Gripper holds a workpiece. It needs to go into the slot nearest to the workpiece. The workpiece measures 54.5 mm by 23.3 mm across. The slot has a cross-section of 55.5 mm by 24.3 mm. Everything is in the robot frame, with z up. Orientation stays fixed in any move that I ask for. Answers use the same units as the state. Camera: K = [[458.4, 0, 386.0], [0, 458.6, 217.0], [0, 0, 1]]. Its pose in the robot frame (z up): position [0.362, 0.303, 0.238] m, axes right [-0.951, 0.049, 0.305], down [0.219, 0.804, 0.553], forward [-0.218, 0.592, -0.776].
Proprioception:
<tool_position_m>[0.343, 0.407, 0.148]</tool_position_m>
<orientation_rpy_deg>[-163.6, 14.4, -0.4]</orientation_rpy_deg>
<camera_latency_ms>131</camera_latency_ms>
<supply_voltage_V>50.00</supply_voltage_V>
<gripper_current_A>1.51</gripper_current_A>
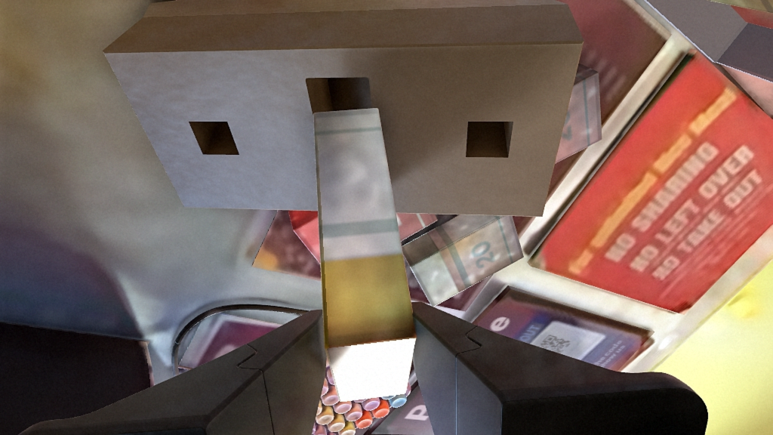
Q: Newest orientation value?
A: [-163.6, 14.4, -0.4]
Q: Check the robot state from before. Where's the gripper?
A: [0.343, 0.407, 0.148]
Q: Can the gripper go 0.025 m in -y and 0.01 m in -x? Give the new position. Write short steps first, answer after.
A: Now at [0.343, 0.407, 0.148]
Move by [-0.010, -0.025, 0.000]
x: 0.343 - 0.010 = 0.333
y: 0.407 - 0.025 = 0.382
z: 0.148 + 0.000 = 0.148
Answer: [0.333, 0.382, 0.148]
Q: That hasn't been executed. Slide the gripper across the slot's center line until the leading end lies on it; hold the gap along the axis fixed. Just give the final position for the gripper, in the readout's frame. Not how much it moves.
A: [0.346, 0.404, 0.147]
